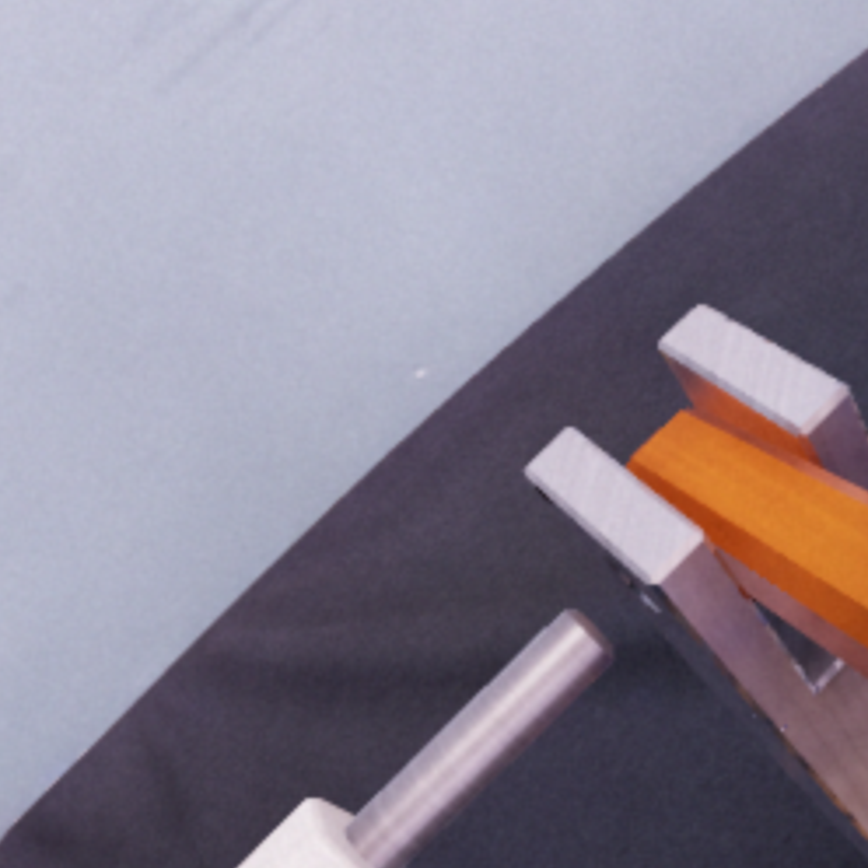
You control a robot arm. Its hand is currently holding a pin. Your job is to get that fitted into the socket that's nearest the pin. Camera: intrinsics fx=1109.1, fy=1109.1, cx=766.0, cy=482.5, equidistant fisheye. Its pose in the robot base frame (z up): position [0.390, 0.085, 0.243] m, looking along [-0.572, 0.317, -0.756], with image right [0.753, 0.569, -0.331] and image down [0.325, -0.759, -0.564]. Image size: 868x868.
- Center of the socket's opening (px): [632, 583]
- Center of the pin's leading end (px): [596, 628]
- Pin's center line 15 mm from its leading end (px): [472, 750]
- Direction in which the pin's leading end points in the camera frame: [0.69, -0.69, 0.21]
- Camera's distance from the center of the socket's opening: 9.8 cm
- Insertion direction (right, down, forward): [0.69, -0.69, 0.21]
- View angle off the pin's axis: 89°
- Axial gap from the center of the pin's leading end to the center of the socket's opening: 5 mm
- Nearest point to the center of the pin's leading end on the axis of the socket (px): [591, 623]
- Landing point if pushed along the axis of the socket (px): [638, 586]
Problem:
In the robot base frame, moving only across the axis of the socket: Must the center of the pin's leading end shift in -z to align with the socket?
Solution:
Yes
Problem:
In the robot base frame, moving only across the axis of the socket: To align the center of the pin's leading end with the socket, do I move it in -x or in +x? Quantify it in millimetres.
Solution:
-x, 2 mm
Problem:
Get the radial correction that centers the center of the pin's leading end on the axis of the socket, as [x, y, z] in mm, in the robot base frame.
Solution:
[-2.1, 0.4, -1.6]
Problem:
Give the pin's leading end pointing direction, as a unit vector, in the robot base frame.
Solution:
[0.18, 0.98, 0.00]
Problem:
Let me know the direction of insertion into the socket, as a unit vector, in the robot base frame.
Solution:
[0.18, 0.98, 0.00]
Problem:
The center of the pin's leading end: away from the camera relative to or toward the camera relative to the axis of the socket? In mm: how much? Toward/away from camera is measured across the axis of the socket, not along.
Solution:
Can't tell exactly from this view: somewhere between 7 mm toward and 15 mm away. I'd look again from closer, or from another side.
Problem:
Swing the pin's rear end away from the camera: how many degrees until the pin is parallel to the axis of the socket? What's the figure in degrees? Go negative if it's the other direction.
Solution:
0
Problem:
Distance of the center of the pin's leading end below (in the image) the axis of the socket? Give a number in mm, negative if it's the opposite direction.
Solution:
+1
